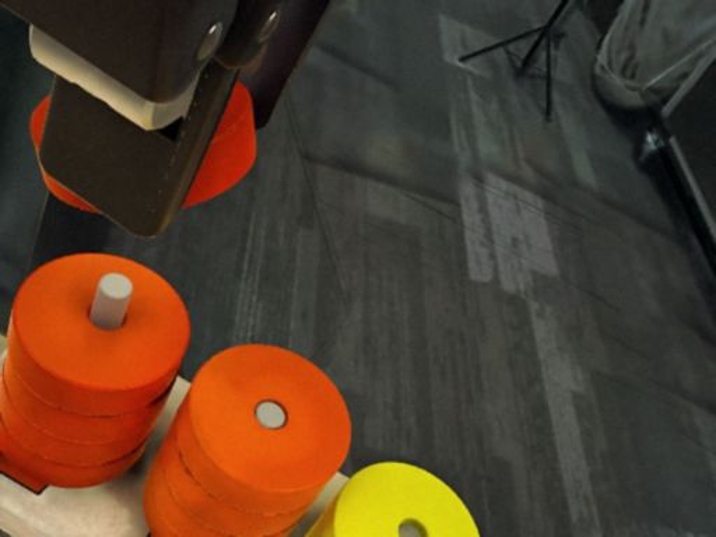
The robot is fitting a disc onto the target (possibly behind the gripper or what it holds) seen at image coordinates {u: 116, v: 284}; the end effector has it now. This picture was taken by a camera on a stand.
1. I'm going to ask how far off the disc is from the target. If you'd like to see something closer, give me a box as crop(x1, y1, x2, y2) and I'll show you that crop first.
crop(0, 0, 350, 350)
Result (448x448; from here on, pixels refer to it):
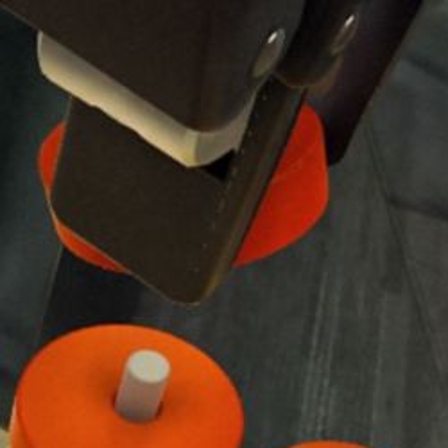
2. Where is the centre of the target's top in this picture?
(149, 364)
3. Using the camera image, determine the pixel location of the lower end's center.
(195, 203)
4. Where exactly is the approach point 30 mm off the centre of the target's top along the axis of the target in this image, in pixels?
(192, 230)
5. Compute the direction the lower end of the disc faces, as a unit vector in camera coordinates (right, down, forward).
[0.01, 0.79, 0.61]
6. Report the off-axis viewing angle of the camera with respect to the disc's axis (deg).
61°
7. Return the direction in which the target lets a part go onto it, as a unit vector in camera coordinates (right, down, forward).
[-0.39, 0.65, 0.65]
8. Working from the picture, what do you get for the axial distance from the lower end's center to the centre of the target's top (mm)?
34.9 mm
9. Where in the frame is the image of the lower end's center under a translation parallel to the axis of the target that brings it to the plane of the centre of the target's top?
(145, 363)
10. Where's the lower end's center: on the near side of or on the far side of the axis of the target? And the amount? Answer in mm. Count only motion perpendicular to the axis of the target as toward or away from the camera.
0.0 mm
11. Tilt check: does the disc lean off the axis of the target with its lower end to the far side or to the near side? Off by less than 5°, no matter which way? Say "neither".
near side
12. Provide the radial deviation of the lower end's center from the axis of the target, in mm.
0.6 mm
